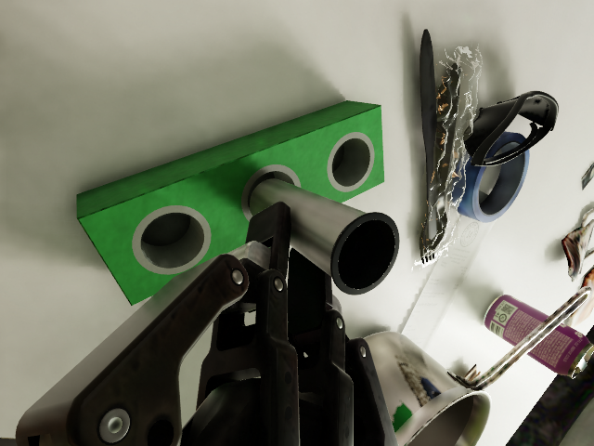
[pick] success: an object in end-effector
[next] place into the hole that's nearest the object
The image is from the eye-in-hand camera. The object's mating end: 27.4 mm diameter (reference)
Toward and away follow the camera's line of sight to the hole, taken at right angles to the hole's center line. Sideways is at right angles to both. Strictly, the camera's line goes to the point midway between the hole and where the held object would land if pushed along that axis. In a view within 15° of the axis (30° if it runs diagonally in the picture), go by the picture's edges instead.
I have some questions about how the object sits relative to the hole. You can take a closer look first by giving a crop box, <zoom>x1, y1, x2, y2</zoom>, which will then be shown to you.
<zoom>200, 110, 420, 330</zoom>
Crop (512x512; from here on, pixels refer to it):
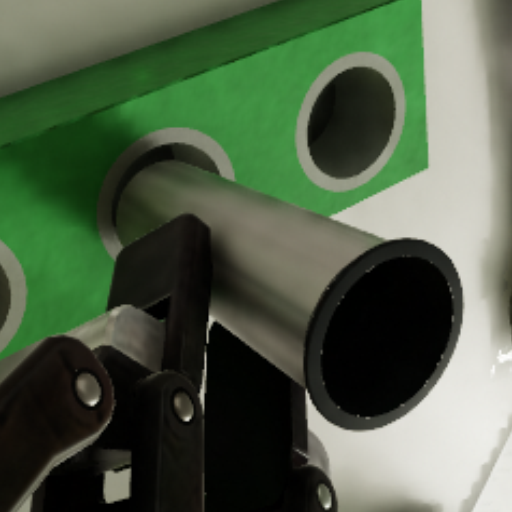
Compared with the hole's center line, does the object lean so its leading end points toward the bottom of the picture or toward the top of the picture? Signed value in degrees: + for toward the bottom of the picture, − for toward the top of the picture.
3
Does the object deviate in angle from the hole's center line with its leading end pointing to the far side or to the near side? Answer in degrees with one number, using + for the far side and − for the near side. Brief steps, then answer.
If it were straight, the object would be seen about 34° from end-on
It's seen about 30° from end-on
Its tail end leans 34 - 30 = 4° to the near side, so its leading end points to the far side
So: 4
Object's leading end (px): (165, 213)
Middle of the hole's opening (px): (169, 204)
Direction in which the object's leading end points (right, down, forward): [-0.50, -0.30, 0.81]
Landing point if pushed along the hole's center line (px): (157, 208)
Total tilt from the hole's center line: 5°
